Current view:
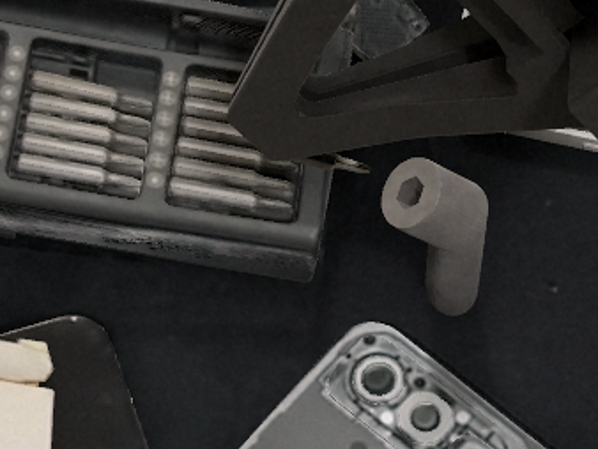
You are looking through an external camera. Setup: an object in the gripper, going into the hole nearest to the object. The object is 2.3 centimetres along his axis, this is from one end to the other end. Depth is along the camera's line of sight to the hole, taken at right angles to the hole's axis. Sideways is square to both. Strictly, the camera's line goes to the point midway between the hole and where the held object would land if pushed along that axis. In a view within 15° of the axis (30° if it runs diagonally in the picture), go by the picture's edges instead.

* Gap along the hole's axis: 18 mm
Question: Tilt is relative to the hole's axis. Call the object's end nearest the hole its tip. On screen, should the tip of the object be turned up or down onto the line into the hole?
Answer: down
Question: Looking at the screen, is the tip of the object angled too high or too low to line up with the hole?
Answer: Too high
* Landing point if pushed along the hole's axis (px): (422, 196)
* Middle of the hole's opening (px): (410, 192)
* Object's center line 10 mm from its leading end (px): (328, 159)
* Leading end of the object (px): (369, 170)
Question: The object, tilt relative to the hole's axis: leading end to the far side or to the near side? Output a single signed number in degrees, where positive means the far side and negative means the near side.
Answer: -15
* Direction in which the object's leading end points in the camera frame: [0.81, 0.19, 0.55]
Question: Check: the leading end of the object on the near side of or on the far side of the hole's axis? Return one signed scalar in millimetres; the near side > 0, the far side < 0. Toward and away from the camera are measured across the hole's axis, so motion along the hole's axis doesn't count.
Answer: 4
